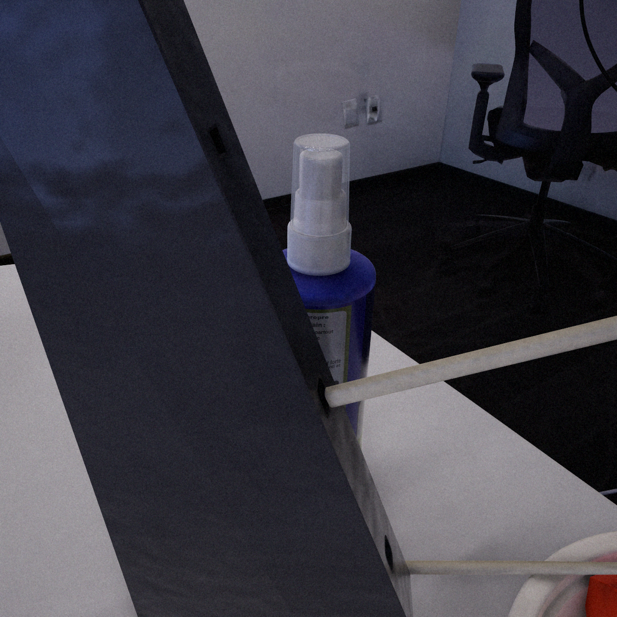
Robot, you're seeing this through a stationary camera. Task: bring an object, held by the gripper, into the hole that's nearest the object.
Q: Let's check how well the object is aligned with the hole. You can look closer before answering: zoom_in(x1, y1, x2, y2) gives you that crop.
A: zoom_in(280, 330, 420, 470)
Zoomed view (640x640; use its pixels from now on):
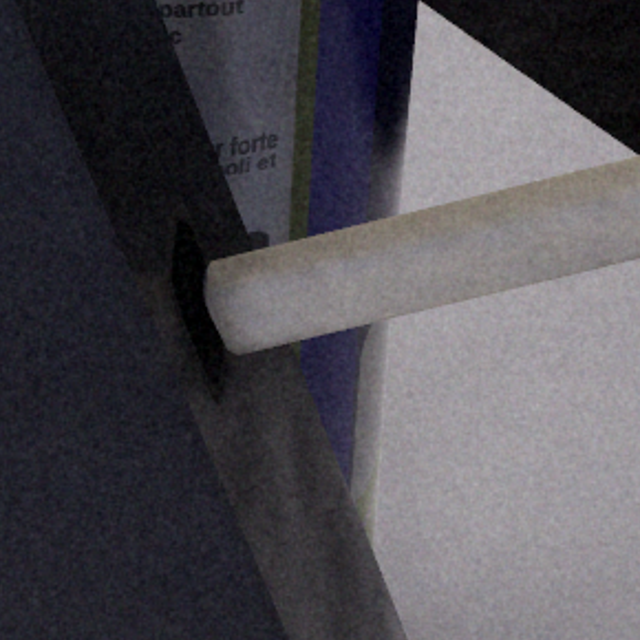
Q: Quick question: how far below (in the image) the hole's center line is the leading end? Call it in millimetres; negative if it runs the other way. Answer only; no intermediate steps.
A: 0.8
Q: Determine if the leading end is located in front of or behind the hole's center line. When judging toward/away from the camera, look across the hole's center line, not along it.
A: In front
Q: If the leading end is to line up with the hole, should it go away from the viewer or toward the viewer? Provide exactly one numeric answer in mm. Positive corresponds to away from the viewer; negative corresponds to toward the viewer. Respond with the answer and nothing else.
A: 2.7
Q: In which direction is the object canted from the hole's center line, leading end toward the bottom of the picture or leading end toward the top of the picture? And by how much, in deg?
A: Down, 2.3 degrees
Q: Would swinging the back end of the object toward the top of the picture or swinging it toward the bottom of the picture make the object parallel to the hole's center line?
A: Down
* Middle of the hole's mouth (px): (198, 300)
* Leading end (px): (218, 309)
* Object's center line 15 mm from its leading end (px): (462, 250)
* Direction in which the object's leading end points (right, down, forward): [-0.92, 0.27, 0.28]
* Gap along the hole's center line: 1.8 mm
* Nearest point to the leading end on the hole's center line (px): (227, 294)
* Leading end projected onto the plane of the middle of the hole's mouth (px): (189, 315)
